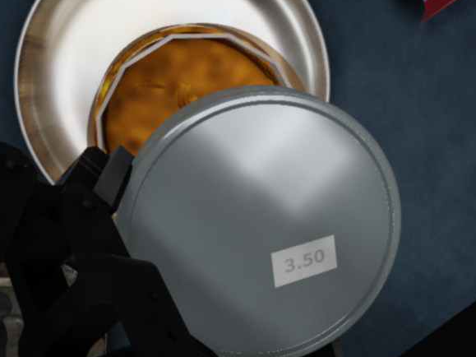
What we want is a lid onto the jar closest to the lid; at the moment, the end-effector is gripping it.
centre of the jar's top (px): (203, 141)
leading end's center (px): (255, 223)
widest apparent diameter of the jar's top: 212 px
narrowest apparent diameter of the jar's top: 205 px
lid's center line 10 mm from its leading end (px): (263, 234)
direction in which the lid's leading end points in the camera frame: [-0.18, -0.26, 0.95]
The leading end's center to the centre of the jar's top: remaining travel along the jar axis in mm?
Hard to tell from nearly end-on: about 38 to 60 mm. A side view would help.
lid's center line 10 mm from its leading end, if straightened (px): (263, 234)
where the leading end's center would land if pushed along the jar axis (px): (232, 188)
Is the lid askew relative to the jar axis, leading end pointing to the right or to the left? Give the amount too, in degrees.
0 deg
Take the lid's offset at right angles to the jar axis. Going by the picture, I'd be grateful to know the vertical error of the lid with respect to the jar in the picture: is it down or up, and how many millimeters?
Down, 18.3 mm
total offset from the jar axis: 21.1 mm
